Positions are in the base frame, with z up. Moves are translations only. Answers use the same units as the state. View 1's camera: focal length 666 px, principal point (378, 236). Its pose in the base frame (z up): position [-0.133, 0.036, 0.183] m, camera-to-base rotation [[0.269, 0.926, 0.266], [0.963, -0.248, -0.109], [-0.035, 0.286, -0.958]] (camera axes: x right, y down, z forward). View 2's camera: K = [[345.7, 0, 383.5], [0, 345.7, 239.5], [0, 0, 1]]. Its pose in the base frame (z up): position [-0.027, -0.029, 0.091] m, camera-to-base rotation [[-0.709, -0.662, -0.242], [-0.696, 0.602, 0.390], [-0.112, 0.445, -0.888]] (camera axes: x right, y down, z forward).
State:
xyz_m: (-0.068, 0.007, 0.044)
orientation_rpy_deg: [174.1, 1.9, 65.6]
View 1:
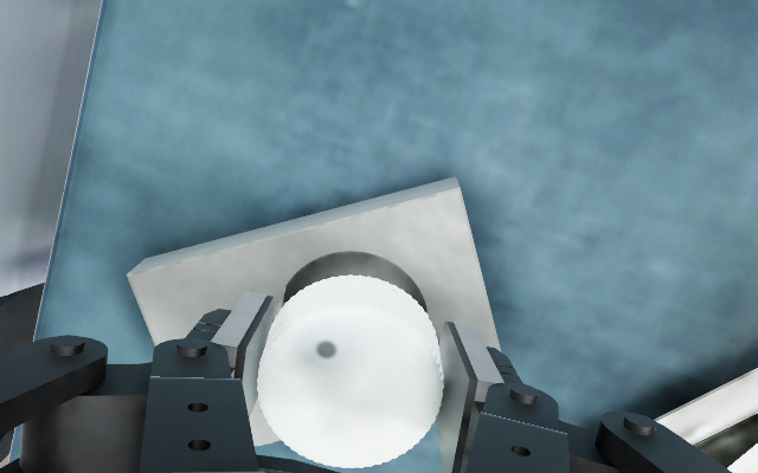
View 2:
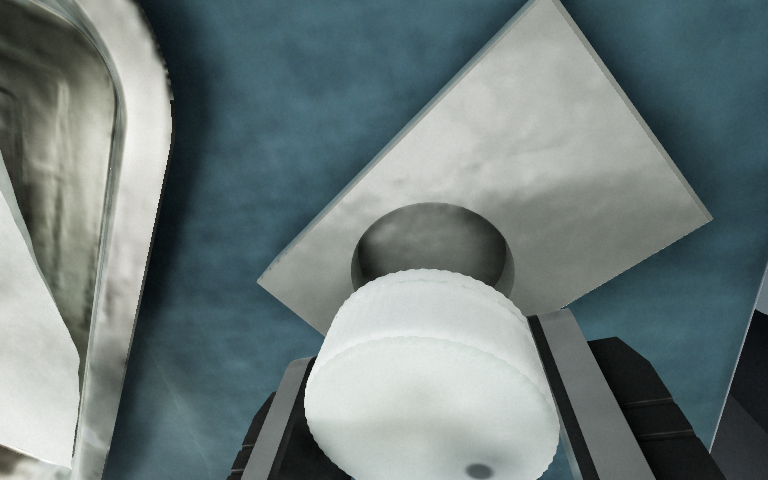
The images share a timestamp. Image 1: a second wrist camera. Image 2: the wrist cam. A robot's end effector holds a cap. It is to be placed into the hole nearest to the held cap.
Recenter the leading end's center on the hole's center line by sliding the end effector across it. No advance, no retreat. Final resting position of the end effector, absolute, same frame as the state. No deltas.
(-0.066, 0.005, 0.044)
